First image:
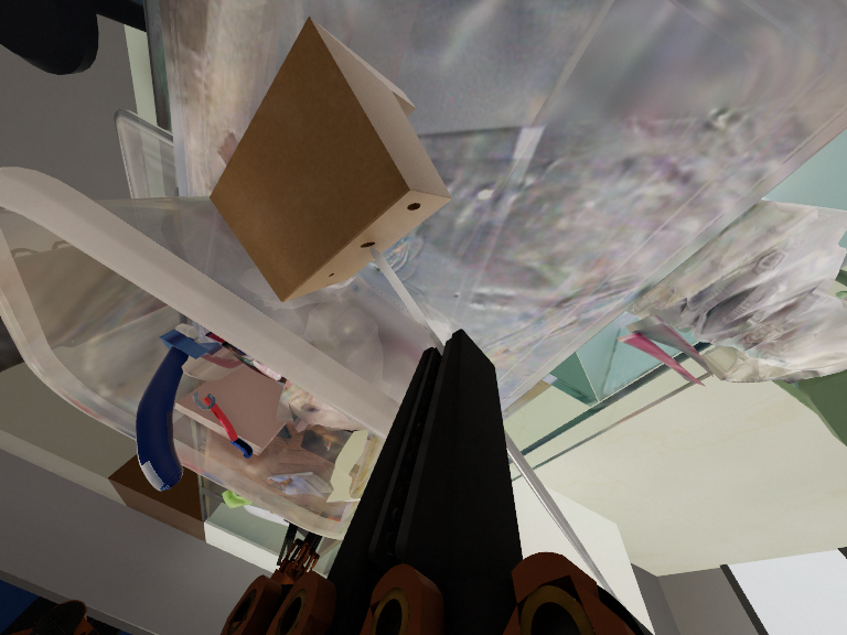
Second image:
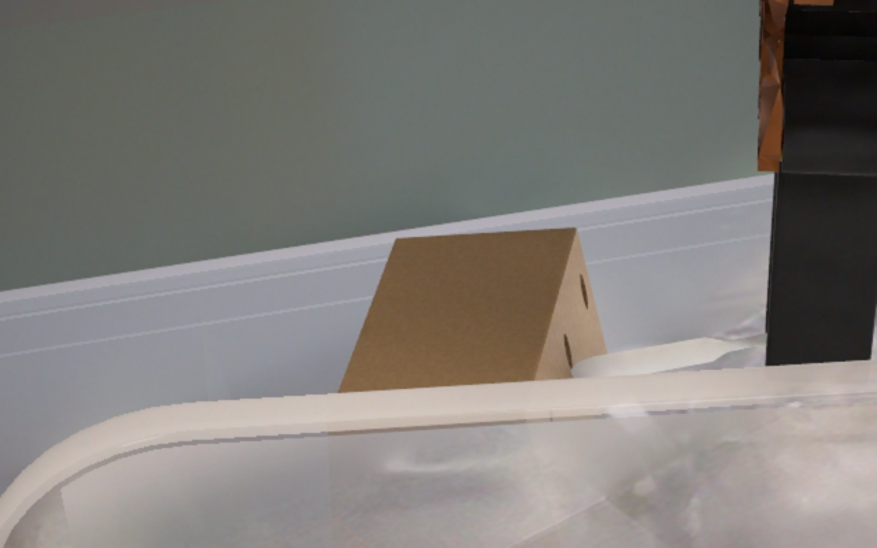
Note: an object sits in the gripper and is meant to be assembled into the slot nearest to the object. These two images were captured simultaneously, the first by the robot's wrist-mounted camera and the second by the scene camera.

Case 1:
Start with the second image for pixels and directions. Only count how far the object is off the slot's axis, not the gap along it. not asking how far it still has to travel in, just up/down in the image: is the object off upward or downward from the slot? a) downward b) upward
a
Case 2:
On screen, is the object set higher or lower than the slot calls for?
lower
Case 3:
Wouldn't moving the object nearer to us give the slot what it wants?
Yes
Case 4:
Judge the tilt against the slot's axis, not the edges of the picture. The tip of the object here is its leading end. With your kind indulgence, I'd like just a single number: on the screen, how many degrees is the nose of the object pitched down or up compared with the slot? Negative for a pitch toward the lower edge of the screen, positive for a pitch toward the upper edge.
-8°
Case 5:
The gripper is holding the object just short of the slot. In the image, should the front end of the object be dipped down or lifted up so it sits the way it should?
up
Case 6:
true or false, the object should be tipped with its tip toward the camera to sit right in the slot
false
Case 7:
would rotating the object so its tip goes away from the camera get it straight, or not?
yes
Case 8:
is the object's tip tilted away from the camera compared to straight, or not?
no
